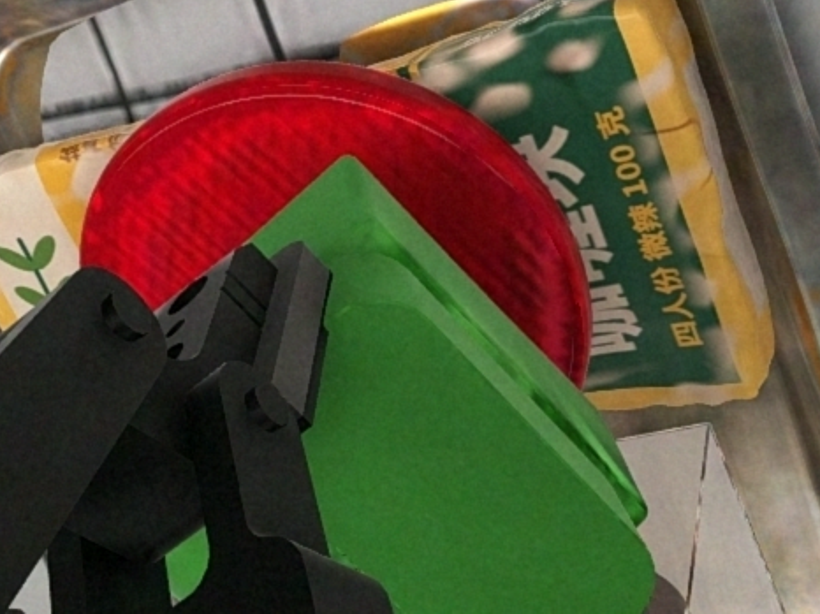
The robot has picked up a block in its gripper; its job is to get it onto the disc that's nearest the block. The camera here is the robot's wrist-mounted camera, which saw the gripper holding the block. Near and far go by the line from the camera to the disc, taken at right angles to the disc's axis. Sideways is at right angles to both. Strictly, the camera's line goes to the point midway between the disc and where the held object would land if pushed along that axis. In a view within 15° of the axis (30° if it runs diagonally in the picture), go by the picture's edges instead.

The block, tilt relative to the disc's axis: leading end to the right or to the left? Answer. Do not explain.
Left
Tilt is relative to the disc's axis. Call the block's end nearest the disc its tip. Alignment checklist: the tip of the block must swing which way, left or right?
right
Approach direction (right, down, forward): [0.23, -0.41, 0.88]
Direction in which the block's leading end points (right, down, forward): [-0.17, -0.21, 0.96]
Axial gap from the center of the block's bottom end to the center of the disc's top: 28 mm
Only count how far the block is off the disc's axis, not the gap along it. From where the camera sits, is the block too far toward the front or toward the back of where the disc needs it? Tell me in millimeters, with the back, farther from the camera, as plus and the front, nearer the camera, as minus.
-8 mm
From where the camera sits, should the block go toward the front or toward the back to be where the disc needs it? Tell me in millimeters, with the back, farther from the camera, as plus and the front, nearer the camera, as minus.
+8 mm
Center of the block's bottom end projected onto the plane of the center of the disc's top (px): (383, 320)
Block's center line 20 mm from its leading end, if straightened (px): (295, 491)
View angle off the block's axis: 25.0°
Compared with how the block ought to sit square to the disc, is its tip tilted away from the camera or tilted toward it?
Away from the camera
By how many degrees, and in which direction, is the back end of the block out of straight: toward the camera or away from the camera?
21.9°, toward the camera
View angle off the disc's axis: 38.5°
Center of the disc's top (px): (315, 323)
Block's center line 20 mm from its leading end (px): (347, 468)
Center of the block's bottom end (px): (336, 412)
